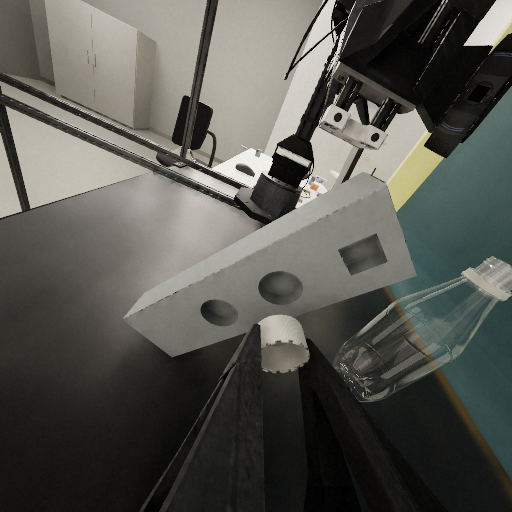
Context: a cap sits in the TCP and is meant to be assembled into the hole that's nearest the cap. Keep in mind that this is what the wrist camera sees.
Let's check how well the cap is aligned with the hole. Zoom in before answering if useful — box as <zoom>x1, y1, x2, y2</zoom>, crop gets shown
<zoom>170, 220, 320, 370</zoom>
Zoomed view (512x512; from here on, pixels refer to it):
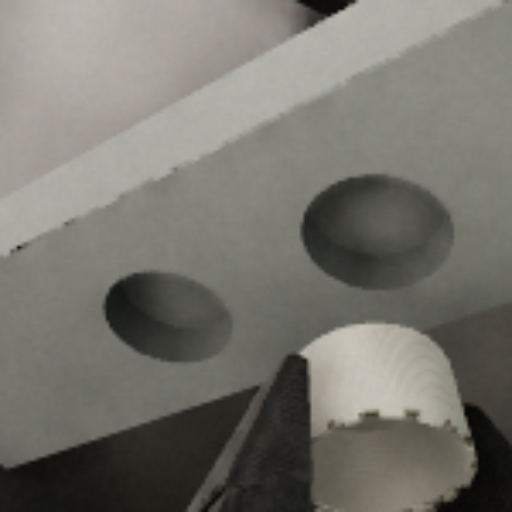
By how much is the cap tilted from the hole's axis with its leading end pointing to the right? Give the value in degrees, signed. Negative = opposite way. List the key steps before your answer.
Leading end at (367, 376)
10 mm back along its center line: (375, 425)
If it were straight, that would be at (366, 425)
The difference has a component of 8.9 px to the right
At about 5.96 px/mm, that's 8.9 / 5.96 = 1.5 mm
Its tail end leans asin(1.5 / 10) = 9° that way, so its leading end points to the left
Final answer: -9
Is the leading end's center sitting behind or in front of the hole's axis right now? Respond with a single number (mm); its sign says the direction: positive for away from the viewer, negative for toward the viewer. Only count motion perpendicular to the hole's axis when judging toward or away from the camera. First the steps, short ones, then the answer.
Leading end at (367, 376), hole at (376, 235)
Gap along the axis ≈ 25.6 mm
Pushed straight in, it lands at (370, 274)
Its miss has a component of 39.4 px away from the viewer
Scale that way ≈ 3.57 px/mm
Offset = 39.4 / 3.57 = 11.0 mm
Final answer: 11.0
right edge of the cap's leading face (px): (448, 371)
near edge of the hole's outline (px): (378, 174)
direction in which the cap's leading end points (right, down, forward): [-0.03, -0.53, 0.85]
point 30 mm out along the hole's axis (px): (373, 355)
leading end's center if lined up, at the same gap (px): (374, 334)
